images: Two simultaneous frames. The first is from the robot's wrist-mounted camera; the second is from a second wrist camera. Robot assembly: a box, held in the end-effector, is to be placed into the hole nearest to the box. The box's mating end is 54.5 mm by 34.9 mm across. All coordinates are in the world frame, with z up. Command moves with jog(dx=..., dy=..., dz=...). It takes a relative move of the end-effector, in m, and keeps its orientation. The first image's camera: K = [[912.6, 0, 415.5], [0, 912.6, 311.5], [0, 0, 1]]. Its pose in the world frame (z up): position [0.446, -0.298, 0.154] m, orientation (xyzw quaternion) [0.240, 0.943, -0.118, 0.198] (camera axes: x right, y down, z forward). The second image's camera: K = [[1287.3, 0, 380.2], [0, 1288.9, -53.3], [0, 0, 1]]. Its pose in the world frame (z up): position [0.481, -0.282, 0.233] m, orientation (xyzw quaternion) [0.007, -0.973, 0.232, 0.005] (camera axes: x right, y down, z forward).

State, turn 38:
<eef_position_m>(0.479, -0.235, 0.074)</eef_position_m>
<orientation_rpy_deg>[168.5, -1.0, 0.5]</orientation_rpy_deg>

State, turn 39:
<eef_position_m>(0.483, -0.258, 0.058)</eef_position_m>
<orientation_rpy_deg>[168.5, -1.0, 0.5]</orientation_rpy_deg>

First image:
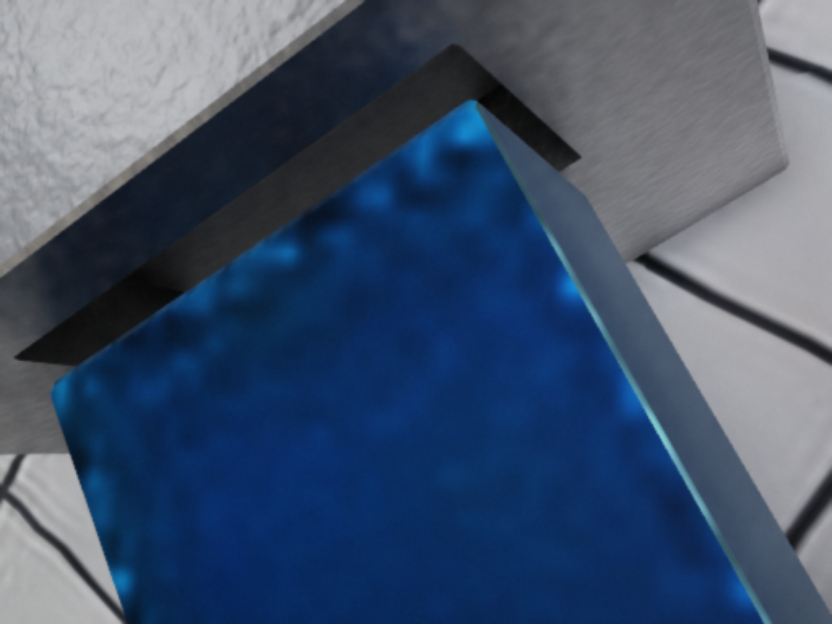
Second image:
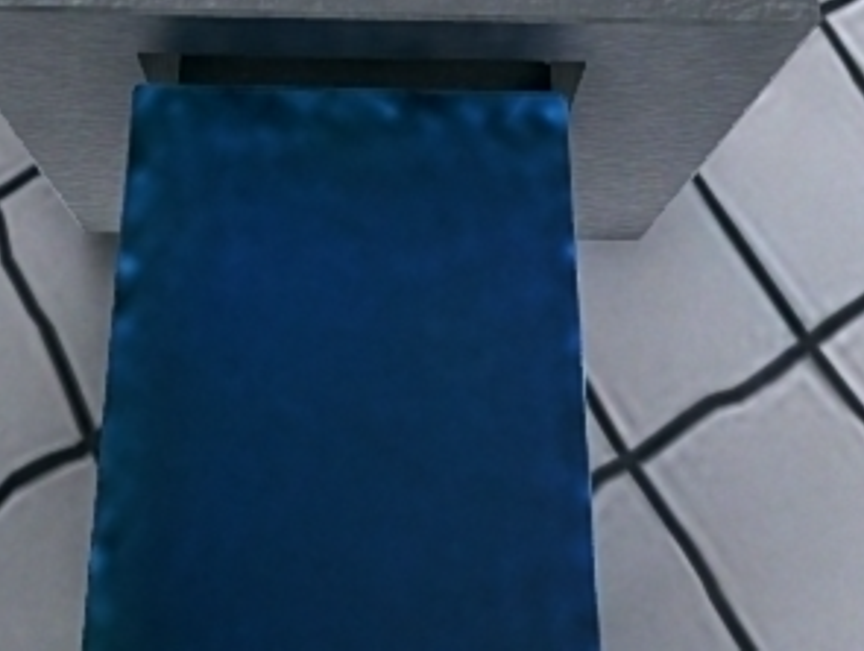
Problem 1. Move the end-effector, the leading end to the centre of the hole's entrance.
jog(dx=-0.002, dy=-0.001, dz=0.004)

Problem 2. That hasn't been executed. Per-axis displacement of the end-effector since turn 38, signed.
(0.004, -0.023, -0.016)

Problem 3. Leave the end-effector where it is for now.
jog(dx=0.000, dy=0.000, dz=0.000)

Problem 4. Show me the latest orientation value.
[168.5, -1.0, 0.5]
